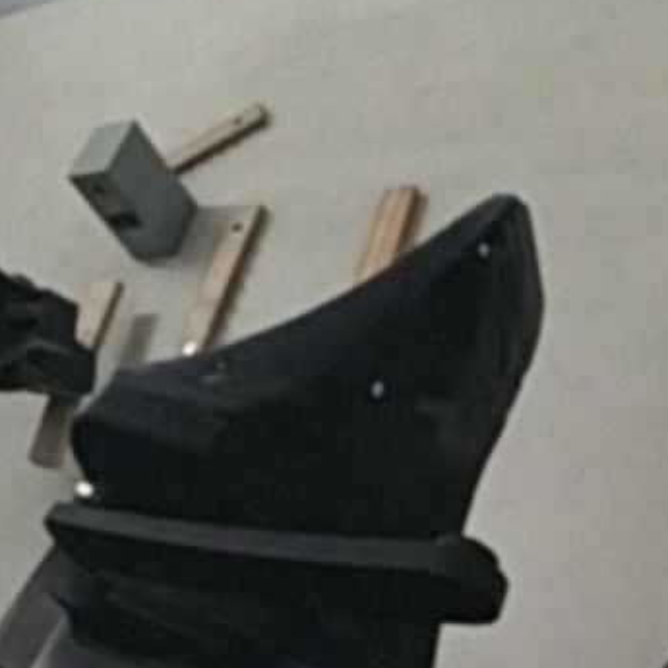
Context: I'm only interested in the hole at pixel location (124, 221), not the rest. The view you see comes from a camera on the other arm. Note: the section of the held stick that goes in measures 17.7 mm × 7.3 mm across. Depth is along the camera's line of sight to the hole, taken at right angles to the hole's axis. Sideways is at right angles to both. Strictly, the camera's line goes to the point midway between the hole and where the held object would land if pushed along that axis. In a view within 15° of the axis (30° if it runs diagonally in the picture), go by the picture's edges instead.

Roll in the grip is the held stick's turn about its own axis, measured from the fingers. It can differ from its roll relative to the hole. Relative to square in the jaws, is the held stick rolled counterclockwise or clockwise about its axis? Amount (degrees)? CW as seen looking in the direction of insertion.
Can't tell exactly from this view: somewhere between 25° clockwise and 3° counterclockwise. I'd look again from closer, or from another side.
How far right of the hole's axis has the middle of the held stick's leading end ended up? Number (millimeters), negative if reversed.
7.0
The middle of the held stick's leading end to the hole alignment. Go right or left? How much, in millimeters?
Left, 7.0 mm
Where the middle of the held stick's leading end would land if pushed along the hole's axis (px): (132, 234)
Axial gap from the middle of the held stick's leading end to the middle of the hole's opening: 33.1 mm
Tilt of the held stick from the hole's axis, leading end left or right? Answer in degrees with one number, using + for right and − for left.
-1
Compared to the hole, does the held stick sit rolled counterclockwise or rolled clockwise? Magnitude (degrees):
Can't tell exactly from this view: somewhere between 33° clockwise and 5° clockwise. I'd look again from closer, or from another side.
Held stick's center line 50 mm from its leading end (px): (79, 360)
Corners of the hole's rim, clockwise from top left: (107, 216), (131, 213), (142, 226), (118, 229)
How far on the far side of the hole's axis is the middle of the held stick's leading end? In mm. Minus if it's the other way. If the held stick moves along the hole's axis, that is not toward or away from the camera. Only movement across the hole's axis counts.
7.4
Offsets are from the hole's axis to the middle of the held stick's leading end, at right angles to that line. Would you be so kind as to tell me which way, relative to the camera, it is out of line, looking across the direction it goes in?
Away from the camera
